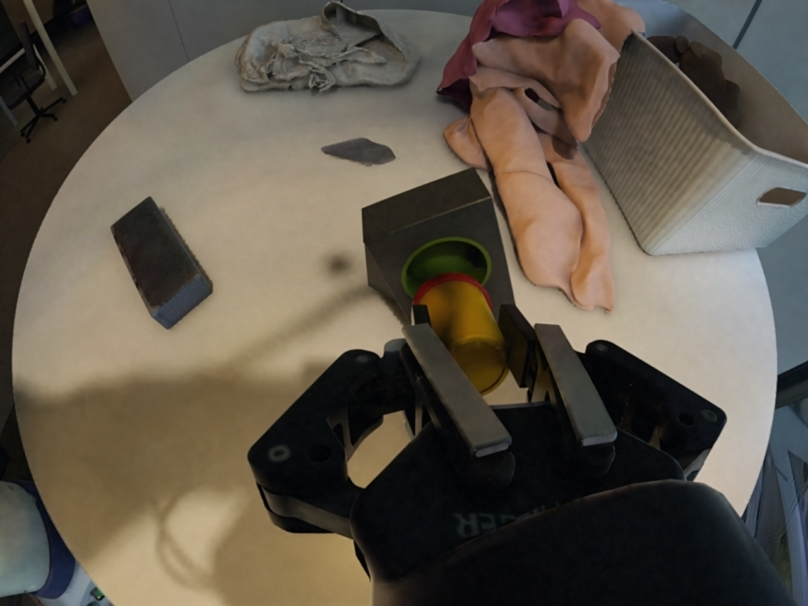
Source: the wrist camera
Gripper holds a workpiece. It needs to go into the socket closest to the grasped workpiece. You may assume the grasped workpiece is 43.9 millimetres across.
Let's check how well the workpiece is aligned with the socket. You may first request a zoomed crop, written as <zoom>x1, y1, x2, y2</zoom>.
<zoom>310, 170, 600, 460</zoom>
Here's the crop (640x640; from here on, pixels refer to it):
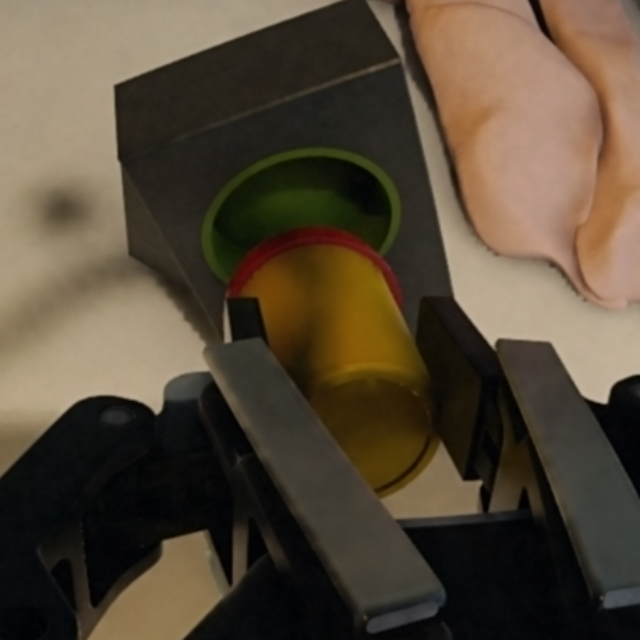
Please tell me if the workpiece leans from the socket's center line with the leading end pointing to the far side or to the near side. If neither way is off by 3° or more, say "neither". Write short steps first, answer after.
If it were straight, the workpiece would be seen about 48° from end-on
It's seen about 31° from end-on
Its tail end leans 48 - 31 = 17° to the near side, so its leading end points to the far side
So: Far side
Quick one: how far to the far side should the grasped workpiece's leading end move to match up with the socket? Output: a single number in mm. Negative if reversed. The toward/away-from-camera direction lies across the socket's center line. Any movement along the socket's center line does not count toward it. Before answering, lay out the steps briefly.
Leading end at (307, 300), socket at (302, 230)
Gap along the axis ≈ 8.4 mm
Pushed straight in, it lands at (301, 277)
Its miss has a component of 44.6 px to the far side
Scale that way ≈ 2.8 px/mm
Offset = 44.6 / 2.8 = 15.9 mm
So: -15.9
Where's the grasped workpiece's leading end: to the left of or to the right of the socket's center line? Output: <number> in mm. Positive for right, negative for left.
-3.7
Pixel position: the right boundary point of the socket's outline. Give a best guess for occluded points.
(391, 205)
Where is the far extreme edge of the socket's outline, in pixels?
(319, 290)
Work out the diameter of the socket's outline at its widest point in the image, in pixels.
184 px
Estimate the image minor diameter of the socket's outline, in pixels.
133 px
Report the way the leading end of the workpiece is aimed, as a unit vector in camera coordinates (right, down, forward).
[-0.07, -0.48, 0.88]
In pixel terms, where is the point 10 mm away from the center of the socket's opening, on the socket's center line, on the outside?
(311, 258)
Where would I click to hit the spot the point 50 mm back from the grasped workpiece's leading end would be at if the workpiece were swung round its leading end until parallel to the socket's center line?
(352, 469)
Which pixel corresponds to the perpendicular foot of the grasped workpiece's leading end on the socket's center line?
(310, 254)
